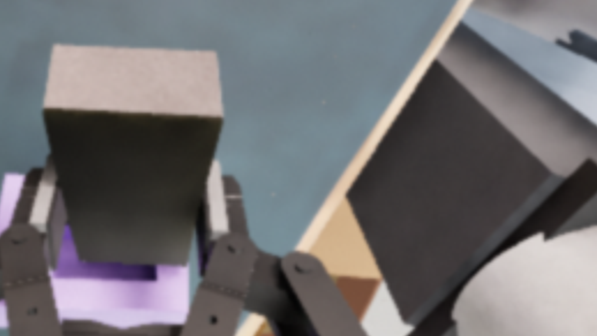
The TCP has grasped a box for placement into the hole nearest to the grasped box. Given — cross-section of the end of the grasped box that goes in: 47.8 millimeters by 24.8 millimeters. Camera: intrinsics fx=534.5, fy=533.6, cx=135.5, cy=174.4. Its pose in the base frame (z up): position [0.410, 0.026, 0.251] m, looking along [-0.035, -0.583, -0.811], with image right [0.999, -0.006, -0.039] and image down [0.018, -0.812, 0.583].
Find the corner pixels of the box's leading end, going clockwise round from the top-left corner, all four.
(84, 210), (187, 215), (187, 267), (78, 261)
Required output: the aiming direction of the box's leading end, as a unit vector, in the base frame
[-0.03, -0.91, -0.42]
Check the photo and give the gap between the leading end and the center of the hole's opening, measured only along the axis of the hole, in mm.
8.2 mm
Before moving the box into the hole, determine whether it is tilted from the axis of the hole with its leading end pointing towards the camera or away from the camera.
away
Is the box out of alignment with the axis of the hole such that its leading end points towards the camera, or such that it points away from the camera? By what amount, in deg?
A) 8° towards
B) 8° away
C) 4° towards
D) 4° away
D
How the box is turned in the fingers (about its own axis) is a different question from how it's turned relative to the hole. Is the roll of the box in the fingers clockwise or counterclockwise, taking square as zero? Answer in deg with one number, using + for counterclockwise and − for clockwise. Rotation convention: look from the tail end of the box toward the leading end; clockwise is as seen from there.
-1
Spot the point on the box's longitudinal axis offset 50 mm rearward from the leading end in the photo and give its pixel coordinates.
(134, 185)
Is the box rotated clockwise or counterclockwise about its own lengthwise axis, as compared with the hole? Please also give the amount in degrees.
clockwise, 1°
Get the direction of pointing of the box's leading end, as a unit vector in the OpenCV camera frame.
[0.00, 0.49, 0.87]
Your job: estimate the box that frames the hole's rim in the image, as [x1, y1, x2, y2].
[45, 224, 157, 281]
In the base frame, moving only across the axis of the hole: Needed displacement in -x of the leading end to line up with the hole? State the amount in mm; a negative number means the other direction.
14.5
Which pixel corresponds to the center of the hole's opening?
(103, 252)
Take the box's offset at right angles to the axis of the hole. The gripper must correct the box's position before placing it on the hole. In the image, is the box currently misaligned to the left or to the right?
To the right
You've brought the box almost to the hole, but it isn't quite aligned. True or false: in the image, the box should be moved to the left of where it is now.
True
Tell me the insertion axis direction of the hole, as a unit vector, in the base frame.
[-0.01, -0.93, -0.36]
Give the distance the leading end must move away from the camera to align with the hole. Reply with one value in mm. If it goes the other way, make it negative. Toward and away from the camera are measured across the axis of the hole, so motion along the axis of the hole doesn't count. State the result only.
-1.6
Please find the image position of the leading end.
(134, 238)
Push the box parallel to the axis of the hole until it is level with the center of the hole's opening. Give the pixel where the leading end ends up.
(134, 245)
